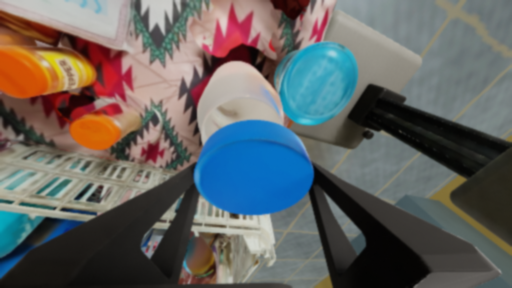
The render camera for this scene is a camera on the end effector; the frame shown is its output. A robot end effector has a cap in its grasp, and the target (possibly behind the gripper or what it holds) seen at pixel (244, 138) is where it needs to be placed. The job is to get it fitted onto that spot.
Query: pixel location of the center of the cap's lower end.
[253, 165]

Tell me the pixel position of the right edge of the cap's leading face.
[306, 161]

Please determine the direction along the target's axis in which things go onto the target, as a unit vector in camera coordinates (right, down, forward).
[-0.13, -0.54, 0.83]

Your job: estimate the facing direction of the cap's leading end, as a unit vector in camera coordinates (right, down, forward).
[-0.02, -0.61, 0.79]

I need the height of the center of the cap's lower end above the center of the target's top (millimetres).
29.0

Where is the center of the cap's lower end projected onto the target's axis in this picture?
[246, 158]

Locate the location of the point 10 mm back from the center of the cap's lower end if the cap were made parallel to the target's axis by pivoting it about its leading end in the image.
[255, 175]

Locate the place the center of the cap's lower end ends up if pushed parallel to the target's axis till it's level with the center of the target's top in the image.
[250, 144]

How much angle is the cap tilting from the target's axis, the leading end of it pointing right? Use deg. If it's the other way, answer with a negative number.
7

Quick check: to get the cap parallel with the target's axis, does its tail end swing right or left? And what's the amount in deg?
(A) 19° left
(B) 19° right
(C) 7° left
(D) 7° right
D

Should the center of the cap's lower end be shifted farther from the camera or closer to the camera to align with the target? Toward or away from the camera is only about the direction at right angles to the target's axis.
Closer

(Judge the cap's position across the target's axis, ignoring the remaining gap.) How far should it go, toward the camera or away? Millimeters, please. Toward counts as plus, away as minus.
+7.9 mm
